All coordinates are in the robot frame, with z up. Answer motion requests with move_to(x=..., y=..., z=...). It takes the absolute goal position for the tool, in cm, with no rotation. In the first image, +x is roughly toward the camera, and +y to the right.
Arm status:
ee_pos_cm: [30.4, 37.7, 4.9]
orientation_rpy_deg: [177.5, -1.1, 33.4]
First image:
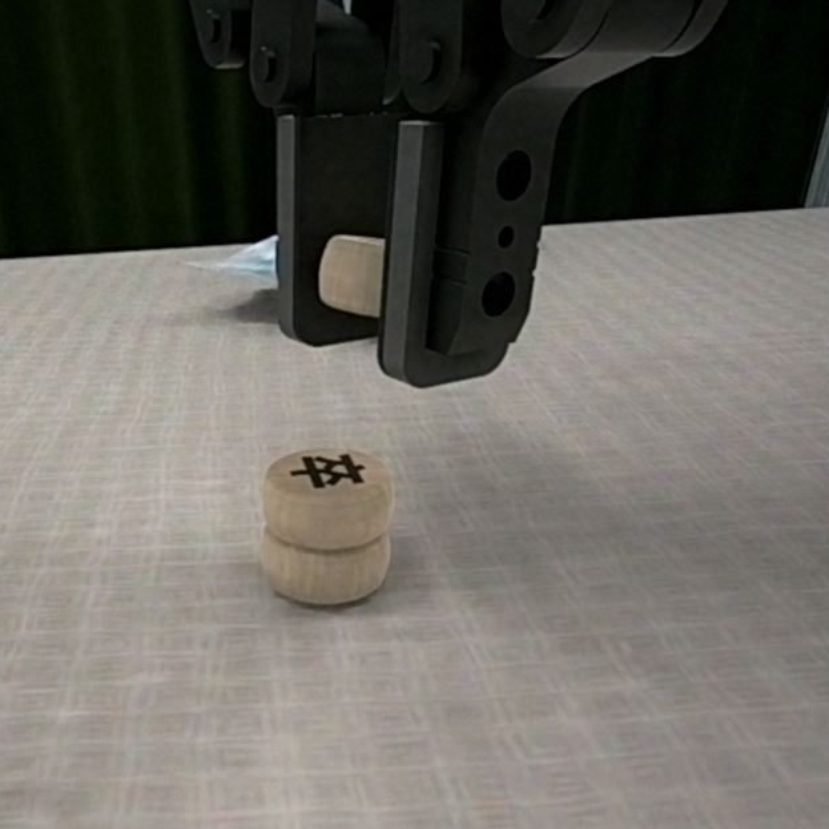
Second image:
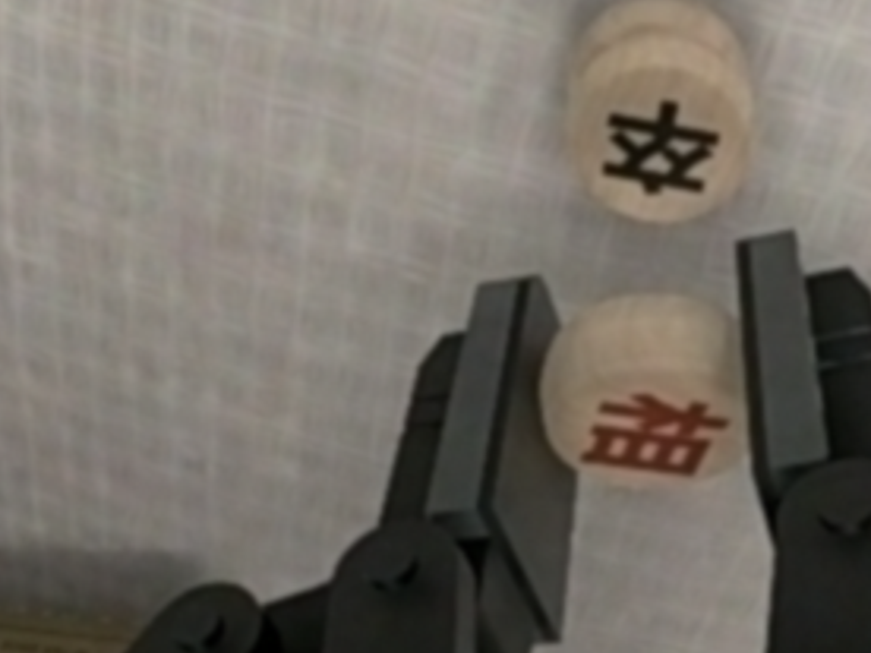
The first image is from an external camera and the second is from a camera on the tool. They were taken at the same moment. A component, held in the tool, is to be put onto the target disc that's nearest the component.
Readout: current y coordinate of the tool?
37.7 cm
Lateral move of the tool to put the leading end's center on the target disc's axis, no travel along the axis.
move_to(x=30.8, y=36.7, z=4.9)
